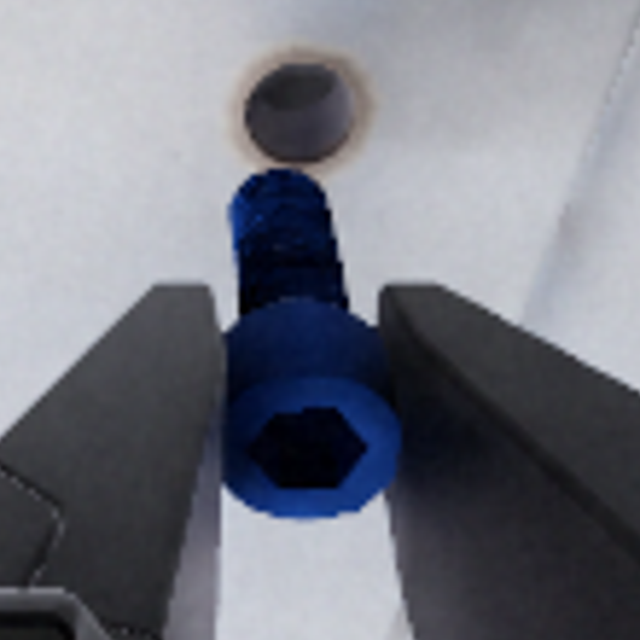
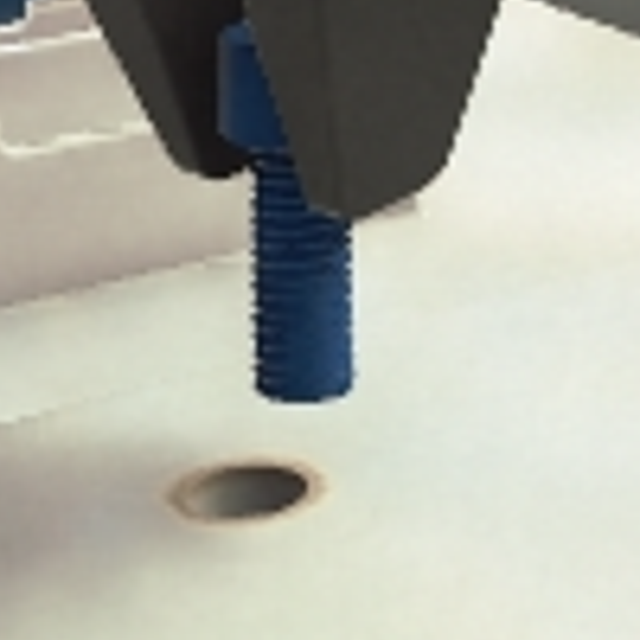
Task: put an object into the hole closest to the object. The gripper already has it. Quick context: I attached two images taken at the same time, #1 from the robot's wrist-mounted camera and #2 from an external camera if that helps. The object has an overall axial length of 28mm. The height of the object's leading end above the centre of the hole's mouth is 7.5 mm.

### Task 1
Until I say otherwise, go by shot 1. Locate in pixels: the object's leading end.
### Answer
[278, 207]
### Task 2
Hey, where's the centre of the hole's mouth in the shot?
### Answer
[299, 115]
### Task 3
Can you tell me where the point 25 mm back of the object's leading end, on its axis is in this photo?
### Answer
[304, 417]
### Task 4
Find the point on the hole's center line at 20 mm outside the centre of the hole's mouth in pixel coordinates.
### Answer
[322, 244]
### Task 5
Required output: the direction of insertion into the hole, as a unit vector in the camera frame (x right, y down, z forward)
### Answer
[0.02, -0.46, 0.89]
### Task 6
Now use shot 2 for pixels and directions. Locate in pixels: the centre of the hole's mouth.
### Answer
[247, 490]
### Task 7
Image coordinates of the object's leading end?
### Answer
[304, 388]
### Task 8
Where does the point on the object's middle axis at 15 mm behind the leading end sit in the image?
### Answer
[303, 199]
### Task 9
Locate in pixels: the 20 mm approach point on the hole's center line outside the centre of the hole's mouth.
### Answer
[236, 241]
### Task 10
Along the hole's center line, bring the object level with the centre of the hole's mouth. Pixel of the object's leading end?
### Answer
[308, 479]
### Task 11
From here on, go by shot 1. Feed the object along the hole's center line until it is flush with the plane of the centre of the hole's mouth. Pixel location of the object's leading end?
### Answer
[272, 161]
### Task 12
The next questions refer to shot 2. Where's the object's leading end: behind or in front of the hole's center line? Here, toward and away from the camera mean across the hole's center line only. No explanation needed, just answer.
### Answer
Behind
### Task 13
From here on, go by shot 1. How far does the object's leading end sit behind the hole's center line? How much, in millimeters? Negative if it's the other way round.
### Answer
+3.9
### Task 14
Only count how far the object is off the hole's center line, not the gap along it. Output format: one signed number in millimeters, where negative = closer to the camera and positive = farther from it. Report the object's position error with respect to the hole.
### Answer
3.9
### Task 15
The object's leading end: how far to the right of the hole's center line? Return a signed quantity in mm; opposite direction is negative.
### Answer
-2.8
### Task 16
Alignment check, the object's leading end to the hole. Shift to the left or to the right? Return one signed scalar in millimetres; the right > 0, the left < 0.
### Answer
+2.8
